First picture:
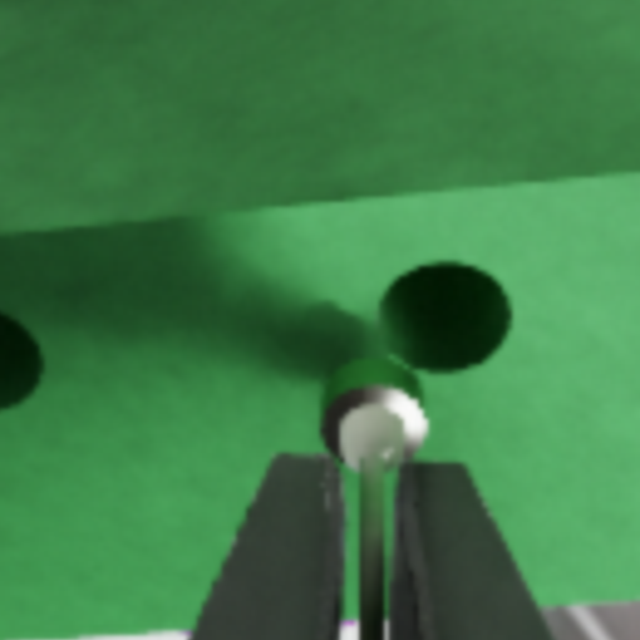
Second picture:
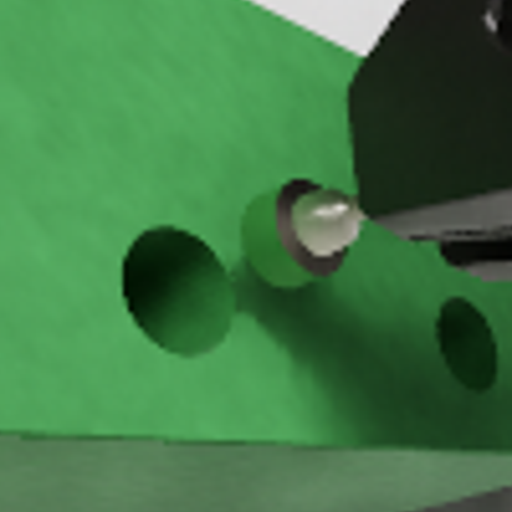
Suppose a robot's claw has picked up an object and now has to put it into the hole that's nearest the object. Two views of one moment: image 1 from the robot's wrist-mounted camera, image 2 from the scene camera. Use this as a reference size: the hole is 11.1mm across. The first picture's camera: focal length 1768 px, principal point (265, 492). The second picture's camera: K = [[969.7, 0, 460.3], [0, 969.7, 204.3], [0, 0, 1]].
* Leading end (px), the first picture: (373, 400)
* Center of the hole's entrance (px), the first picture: (443, 318)
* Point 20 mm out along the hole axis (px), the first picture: (454, 475)
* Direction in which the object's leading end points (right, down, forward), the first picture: [0.05, -0.61, 0.79]
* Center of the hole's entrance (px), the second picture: (180, 290)
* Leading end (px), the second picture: (278, 240)
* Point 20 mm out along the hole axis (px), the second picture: (360, 201)
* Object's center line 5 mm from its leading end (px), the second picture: (321, 222)
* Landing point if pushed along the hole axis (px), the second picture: (236, 261)
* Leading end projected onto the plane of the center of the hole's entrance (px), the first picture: (372, 361)
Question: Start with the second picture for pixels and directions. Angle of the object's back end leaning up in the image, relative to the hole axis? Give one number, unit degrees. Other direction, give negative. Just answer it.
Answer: -3
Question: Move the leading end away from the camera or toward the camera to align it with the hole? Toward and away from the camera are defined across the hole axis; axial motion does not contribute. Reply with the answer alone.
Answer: Toward
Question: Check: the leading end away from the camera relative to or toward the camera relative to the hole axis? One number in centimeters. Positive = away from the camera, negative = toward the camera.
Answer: 0.72
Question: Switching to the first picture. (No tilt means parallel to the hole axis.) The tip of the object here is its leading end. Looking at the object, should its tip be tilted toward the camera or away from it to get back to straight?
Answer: toward
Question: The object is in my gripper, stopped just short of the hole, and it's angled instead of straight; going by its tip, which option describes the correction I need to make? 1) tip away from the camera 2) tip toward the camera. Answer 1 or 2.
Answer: 2
